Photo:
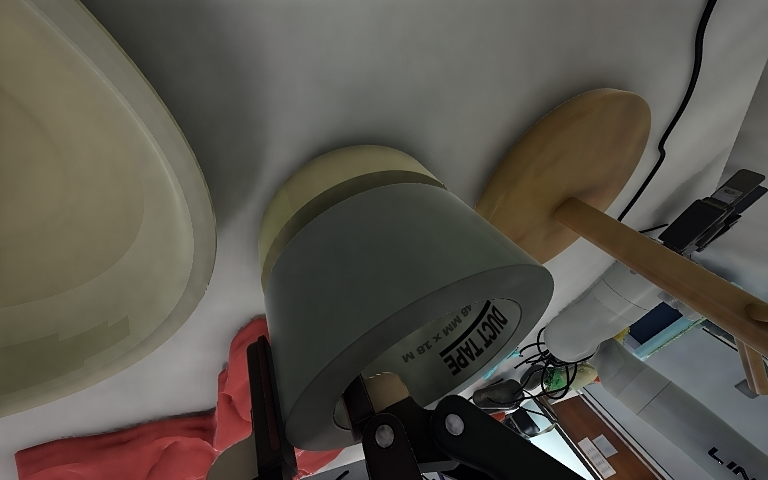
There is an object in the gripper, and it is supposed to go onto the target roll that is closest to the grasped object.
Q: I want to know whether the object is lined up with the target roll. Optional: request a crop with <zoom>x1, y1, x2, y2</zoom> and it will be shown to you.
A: <zoom>120, 10, 560, 450</zoom>
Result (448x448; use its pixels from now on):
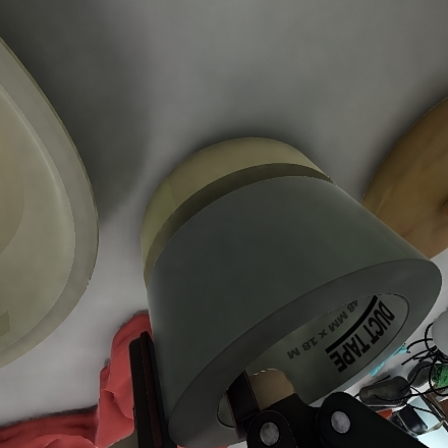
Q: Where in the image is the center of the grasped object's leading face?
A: [266, 275]
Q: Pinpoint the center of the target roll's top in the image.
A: [259, 262]
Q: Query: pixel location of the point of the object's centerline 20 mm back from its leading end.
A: [285, 309]
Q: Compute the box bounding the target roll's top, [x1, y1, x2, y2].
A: [144, 162, 347, 329]
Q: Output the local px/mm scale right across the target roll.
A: 1.9
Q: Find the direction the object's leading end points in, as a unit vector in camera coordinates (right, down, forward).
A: [-0.41, -0.60, 0.68]
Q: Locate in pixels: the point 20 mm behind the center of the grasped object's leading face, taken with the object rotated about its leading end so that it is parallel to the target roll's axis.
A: [285, 309]
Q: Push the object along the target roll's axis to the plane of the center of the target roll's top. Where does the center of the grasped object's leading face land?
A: [252, 251]
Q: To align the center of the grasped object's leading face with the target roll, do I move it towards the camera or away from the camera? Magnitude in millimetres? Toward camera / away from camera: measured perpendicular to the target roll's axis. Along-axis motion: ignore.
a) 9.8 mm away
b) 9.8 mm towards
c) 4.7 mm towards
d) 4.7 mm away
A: a
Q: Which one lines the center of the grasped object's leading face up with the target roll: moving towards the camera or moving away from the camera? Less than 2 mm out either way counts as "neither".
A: away
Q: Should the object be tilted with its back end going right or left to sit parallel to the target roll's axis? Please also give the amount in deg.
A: 0°
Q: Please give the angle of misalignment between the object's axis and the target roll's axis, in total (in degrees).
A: 0
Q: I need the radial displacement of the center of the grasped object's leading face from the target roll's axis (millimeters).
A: 9.8
